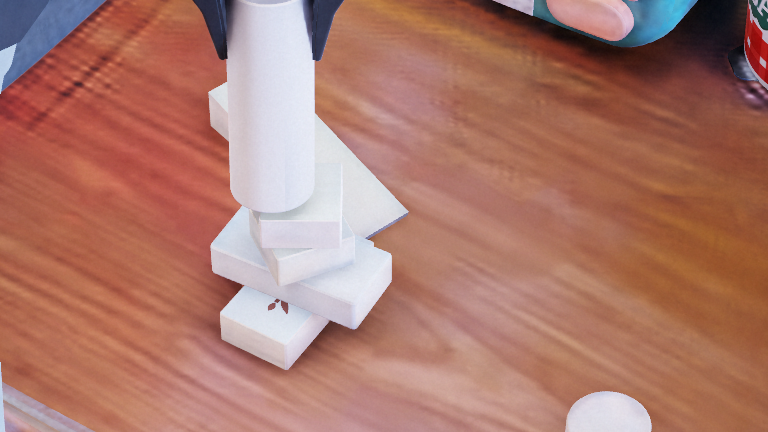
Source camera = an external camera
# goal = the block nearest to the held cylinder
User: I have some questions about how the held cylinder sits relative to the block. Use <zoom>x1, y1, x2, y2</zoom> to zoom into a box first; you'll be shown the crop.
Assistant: <zoom>100, 0, 480, 380</zoom>
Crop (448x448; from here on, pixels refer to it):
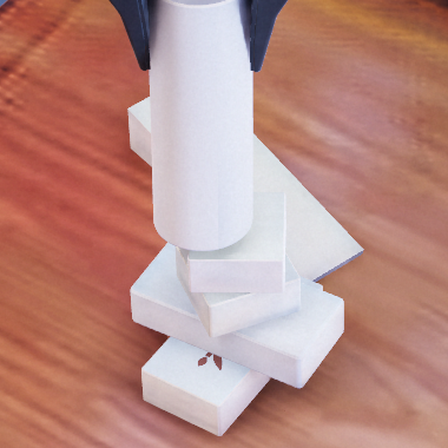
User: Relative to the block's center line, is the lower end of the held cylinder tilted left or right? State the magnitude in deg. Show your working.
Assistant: Lower end at [203, 220]
50 mm back along its center line: [198, 89]
If it were straight, that would be at [197, 99]
The difference has a component of 1.2 px right
At about 3.42 px/mm, that's 1.2 / 3.42 = 0.4 mm
Its tail end leans asin(0.4 / 50) = 0° that way
So: 0°
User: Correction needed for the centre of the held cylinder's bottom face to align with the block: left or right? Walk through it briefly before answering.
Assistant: Lower end at [203, 220], block at [237, 225]
Gap along the axis ≈ 2.9 mm
Pushed straight on, it lands at [203, 227]
Its miss has a component of 33.5 px left
Scale that way ≈ 3.28 px/mm
Offset = 33.5 / 3.28 = 10.2 mm
So: Right
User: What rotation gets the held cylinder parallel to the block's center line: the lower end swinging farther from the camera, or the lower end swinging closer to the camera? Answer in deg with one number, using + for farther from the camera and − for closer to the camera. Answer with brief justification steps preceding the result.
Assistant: Lower end at [203, 220]
50 mm back along its center line: [198, 89]
If it were straight, that would be at [197, 99]
The difference has a component of 10.2 px farther from the camera
At about 2.31 px/mm, that's 10.2 / 2.31 = 4.4 mm
Its tail end leans asin(4.4 / 50) = 5° that way, so its lower end points closer to the camera
So: +5
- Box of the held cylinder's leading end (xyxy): [153, 189, 252, 252]
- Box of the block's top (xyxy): [187, 191, 285, 260]
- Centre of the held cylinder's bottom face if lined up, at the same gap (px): [236, 218]
